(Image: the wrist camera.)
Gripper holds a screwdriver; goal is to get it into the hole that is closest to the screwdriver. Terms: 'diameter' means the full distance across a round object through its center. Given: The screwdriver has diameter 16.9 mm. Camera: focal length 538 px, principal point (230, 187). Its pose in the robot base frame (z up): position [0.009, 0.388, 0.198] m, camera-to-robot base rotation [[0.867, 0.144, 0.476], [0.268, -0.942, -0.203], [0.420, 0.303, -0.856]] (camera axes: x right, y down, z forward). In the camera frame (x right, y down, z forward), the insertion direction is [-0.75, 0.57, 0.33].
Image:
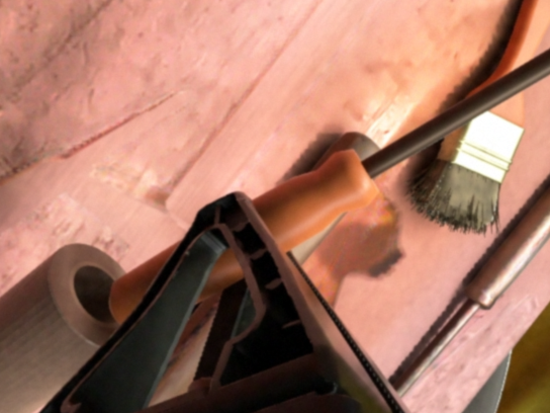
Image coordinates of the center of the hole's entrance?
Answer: (99, 293)
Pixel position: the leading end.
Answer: (119, 311)
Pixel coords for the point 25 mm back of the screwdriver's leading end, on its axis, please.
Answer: (192, 269)
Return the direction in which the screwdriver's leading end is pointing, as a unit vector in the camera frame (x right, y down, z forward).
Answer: [-0.82, 0.50, 0.27]
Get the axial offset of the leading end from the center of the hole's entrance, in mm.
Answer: 3
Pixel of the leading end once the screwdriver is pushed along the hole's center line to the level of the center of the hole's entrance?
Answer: (113, 315)
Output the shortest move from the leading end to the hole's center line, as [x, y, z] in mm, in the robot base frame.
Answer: [-3.9, 4.3, -4.3]
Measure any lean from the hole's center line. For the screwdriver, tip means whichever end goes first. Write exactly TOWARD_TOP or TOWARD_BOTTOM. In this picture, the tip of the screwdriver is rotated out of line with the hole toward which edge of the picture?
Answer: TOWARD_TOP
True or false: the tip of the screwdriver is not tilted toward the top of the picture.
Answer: False
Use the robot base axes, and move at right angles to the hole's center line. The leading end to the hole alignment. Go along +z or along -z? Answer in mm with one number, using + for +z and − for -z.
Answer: -4
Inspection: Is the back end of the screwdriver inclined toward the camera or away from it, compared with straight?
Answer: The back end is inclined 4° away from the camera.
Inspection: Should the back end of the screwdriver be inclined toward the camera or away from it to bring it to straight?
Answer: The back end should be inclined 4° toward the camera.
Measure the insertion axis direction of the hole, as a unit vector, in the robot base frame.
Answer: [-0.41, -0.80, -0.43]
